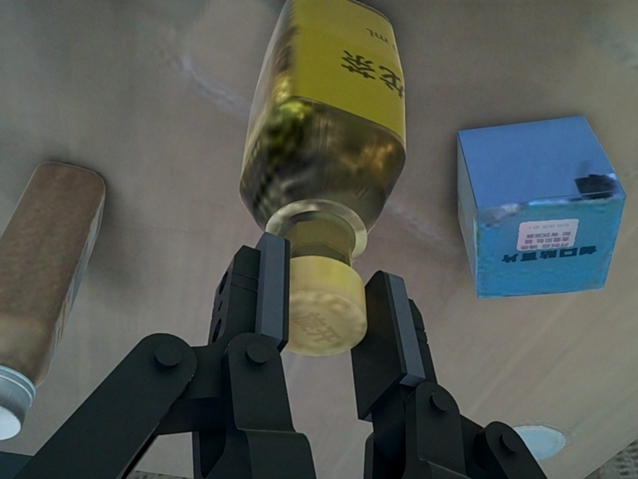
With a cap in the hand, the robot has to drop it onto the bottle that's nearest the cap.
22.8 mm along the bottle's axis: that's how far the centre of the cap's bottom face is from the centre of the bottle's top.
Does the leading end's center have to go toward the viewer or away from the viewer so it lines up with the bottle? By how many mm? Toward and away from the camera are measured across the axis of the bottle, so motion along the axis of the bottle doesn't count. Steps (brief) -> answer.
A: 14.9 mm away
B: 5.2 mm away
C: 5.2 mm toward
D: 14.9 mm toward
Leading end at [313, 288], bottle at [316, 266]
Gap along the axis ≈ 22.8 mm
Pushed straight on, it lands at [316, 234]
Its miss has a component of 32.2 px toward the viewer
Scale that way ≈ 2.16 px/mm
Offset = 32.2 / 2.16 = 14.9 mm
Answer: A
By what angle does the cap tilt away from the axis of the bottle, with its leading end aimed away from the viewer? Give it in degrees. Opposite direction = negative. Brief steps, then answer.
Leading end at [313, 288]
10 mm back along its center line: [312, 315]
If it were straight, that would be at [311, 314]
The difference has a component of 0.7 px away from the viewer
At about 2.27 px/mm, that's 0.7 / 2.27 = 0.3 mm
Its back end leans asin(0.3 / 10) = 2° that way, so its leading end points toward the viewer
Answer: -2
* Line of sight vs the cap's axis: 50 deg
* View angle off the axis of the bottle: 46 deg
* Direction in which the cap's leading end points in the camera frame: [0.03, -0.71, 0.70]
